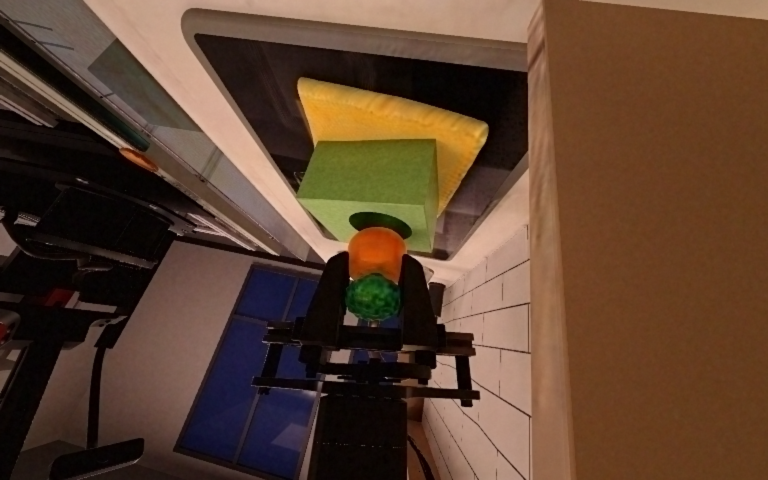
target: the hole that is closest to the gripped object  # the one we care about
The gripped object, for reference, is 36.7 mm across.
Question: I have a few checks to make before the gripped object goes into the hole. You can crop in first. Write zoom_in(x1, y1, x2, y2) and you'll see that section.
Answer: zoom_in(320, 180, 480, 340)
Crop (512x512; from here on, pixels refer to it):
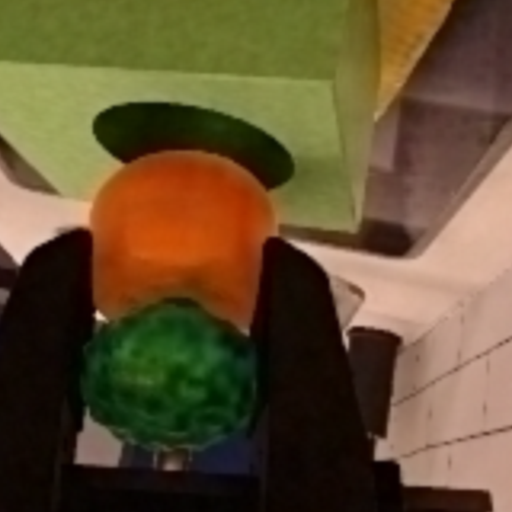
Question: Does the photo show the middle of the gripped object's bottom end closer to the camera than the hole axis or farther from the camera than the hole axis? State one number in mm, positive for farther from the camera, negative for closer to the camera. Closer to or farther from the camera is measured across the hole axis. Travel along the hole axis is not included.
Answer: 7.2
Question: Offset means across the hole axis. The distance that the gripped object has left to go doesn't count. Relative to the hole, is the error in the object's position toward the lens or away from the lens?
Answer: Away from the lens
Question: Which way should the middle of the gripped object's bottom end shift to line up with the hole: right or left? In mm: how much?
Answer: 0.8 mm left
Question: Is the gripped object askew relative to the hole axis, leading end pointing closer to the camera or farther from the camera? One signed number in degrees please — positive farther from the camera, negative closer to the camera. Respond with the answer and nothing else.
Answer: 21
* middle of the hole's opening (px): [192, 152]
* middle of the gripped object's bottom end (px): [185, 203]
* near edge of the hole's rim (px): [203, 107]
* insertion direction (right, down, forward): [0.21, -0.91, 0.35]
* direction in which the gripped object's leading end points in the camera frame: [0.03, -0.76, 0.65]
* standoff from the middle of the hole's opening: 8.2 mm
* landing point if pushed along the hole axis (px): [193, 166]
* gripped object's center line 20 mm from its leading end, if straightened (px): [162, 299]
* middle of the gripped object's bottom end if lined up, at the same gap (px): [183, 190]
